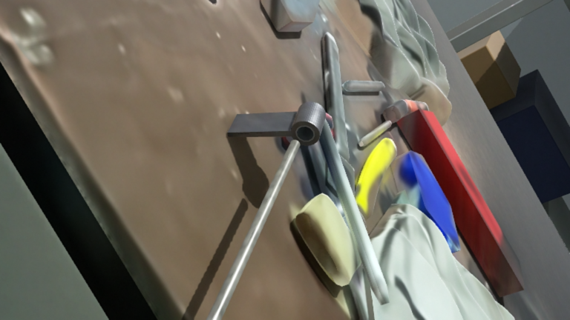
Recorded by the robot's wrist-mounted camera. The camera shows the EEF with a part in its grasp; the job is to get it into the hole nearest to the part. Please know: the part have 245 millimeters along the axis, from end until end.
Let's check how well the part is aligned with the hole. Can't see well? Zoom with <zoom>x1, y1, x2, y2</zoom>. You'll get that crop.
<zoom>240, 100, 340, 200</zoom>
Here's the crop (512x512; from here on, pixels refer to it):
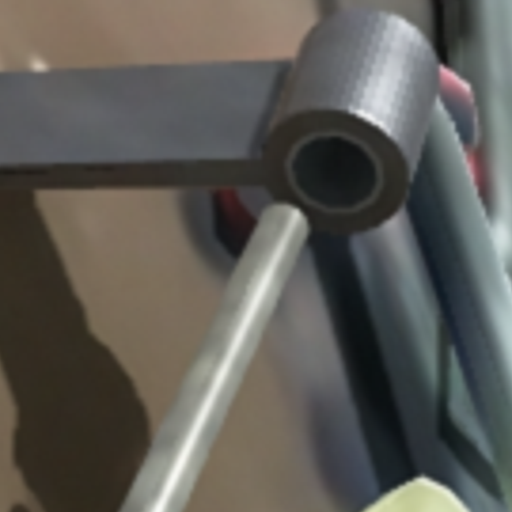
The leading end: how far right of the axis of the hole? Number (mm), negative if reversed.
-3.1
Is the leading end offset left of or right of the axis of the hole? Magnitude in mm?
left, 3.1 mm
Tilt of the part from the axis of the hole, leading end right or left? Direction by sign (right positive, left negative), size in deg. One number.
3
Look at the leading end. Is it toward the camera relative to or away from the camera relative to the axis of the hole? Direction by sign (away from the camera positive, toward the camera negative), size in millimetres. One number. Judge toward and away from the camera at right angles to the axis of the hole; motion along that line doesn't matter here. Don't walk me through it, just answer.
2.1
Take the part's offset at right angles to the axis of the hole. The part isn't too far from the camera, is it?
Yes, it is.
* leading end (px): (284, 224)
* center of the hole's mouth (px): (334, 172)
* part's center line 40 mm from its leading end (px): (172, 465)
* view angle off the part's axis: 37°
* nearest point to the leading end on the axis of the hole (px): (318, 219)
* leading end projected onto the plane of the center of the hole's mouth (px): (300, 178)
